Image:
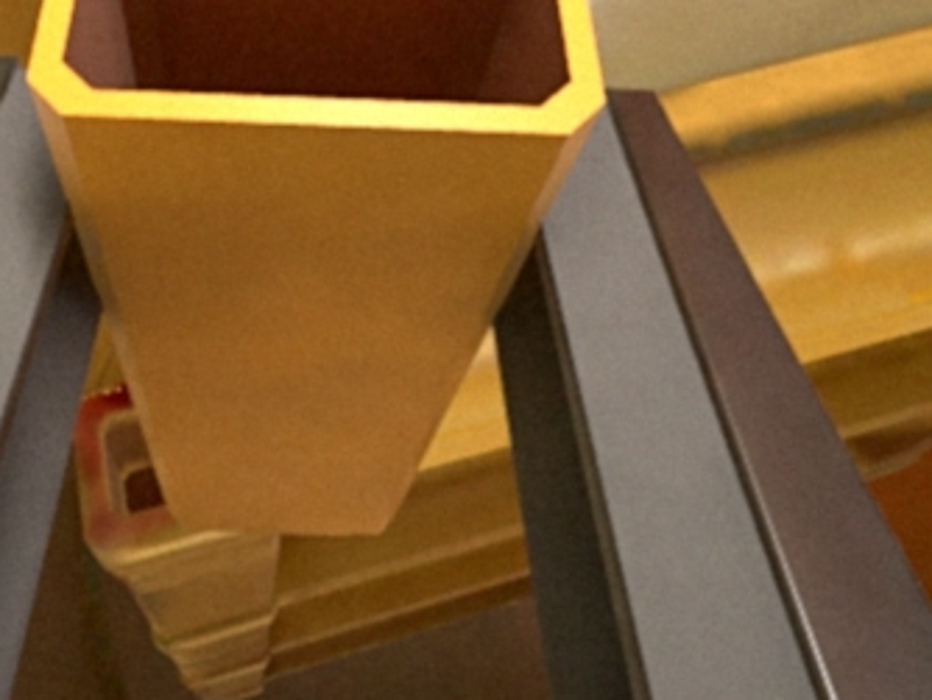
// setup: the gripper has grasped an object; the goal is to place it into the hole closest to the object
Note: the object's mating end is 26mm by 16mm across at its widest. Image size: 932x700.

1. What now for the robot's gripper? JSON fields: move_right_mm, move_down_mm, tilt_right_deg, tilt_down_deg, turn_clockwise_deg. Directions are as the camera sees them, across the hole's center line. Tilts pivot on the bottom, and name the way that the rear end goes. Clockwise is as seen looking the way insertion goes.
{"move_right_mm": -17.4, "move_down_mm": -5.7, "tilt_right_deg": 1, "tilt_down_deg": 0, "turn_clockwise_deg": -16}
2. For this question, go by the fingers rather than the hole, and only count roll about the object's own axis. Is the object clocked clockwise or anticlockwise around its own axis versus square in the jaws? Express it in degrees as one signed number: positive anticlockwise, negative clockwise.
1.0
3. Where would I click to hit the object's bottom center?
x=281, y=480
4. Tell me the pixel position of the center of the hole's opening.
x=181, y=446
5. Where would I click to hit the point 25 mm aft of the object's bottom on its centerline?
x=284, y=442
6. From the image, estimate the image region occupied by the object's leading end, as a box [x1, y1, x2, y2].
[200, 428, 358, 536]
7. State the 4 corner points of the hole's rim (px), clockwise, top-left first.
x=96, y=415, x=247, y=376, x=269, y=477, x=110, y=521
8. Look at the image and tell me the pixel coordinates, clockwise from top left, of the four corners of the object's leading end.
x=208, y=428, x=357, y=433, x=358, y=536, x=200, y=531
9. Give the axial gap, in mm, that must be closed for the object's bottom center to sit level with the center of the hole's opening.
Hard to tell from nearly end-on: probably 0 to 11 mm. A look from the side would settle it.
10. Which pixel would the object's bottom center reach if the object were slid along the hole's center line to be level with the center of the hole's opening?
x=281, y=483
